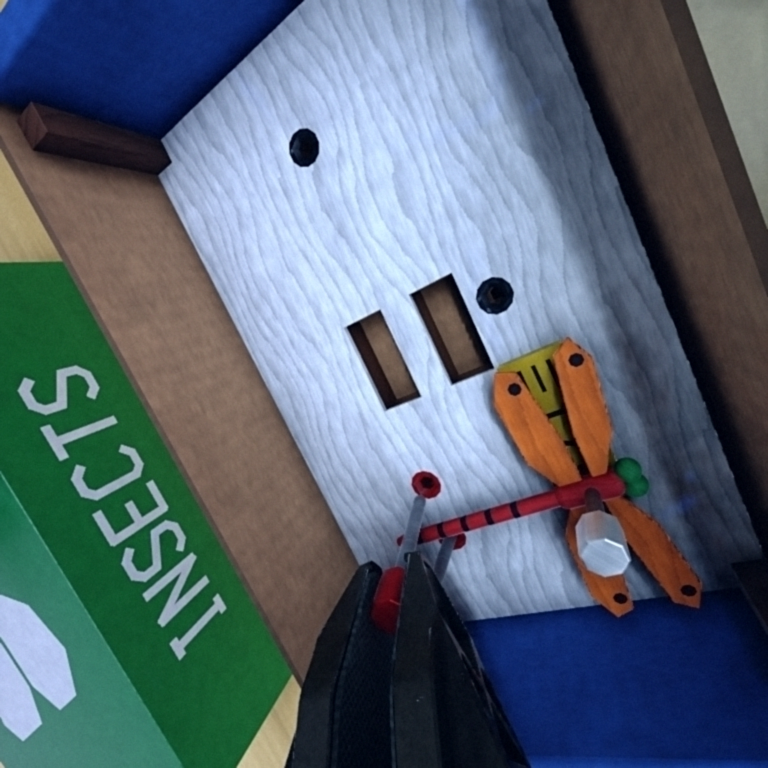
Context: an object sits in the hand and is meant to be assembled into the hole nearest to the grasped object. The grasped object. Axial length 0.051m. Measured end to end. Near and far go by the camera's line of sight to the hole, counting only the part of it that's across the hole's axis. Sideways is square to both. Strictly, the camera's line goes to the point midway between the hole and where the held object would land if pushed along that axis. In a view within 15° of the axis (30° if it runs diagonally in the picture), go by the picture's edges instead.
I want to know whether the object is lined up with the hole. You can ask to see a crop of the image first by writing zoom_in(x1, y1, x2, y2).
zoom_in(350, 440, 460, 550)
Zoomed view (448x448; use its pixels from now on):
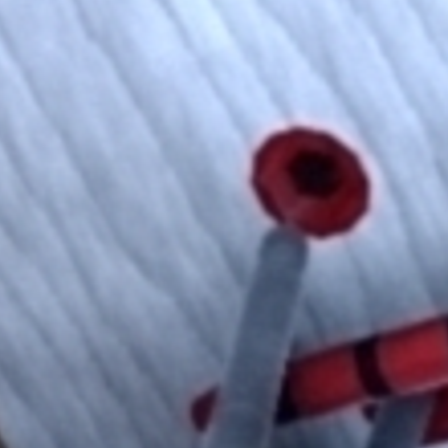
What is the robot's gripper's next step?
Swing the object's tail end 7° left and 5° away from the camera, pivoting on its leading end. Move the object 3 mm toward the camera. Then push it straight in.
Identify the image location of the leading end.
(289,230)
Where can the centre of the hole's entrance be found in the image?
(310,183)
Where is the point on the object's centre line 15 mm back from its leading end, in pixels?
(262,336)
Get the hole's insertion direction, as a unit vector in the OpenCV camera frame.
[0.34, -0.28, 0.90]
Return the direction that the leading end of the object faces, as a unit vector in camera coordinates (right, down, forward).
[0.21, -0.26, 0.94]
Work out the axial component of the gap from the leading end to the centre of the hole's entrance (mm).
3 mm
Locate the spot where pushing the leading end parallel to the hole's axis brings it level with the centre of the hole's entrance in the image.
(299,209)
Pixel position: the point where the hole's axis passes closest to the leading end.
(299,203)
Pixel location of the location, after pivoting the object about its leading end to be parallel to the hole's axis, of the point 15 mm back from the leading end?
(234,337)
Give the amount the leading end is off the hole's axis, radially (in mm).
3 mm
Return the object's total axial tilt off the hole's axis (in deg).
8°
